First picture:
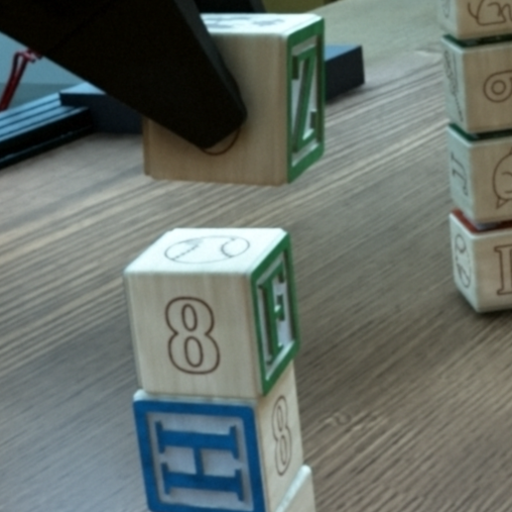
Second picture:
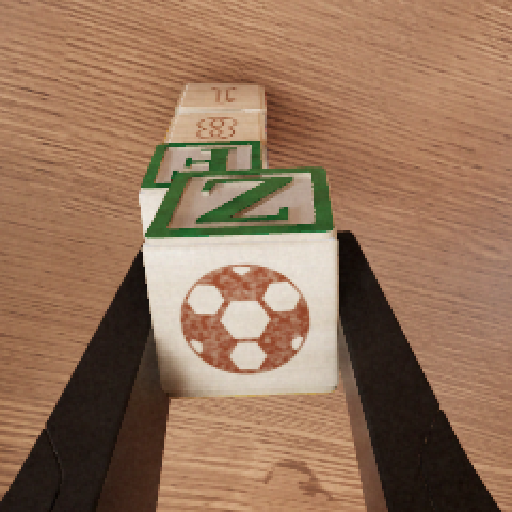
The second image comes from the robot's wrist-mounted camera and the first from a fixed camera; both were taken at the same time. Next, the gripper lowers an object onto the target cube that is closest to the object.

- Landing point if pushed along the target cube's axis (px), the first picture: (248, 268)
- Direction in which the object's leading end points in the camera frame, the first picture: [0.04, 0.96, 0.26]
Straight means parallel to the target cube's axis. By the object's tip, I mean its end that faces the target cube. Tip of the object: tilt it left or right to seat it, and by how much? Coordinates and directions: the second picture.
Left by 4°
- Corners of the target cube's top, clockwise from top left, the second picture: (136, 189), (264, 184), (268, 289), (151, 295)
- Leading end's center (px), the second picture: (255, 236)
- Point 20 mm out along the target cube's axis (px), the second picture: (200, 290)
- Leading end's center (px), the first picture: (236, 167)
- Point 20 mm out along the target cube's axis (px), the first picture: (196, 161)
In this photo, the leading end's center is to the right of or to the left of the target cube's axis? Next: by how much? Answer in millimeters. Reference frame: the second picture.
10.9 mm right
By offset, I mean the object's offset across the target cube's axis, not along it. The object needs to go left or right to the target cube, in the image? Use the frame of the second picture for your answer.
Left
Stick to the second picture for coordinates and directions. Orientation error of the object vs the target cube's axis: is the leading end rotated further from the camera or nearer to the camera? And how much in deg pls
4 deg further
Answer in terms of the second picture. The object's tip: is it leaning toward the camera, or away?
away
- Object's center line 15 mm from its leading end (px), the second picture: (251, 274)
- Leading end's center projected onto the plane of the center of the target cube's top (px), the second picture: (254, 188)
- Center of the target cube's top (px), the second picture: (205, 242)
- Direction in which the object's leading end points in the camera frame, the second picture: [-0.01, -0.34, 0.94]
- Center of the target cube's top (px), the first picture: (207, 248)
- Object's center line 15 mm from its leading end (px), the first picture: (235, 95)
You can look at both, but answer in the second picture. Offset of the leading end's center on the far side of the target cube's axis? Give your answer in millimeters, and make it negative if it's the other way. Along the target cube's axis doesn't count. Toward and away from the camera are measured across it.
-15.0
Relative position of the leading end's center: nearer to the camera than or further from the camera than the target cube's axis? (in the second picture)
Nearer
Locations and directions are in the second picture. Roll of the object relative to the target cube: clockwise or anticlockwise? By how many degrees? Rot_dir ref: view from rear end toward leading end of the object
1 deg anticlockwise
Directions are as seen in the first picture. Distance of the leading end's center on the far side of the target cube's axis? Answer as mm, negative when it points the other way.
-16.6
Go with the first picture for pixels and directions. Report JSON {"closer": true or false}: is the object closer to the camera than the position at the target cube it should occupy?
{"closer": true}
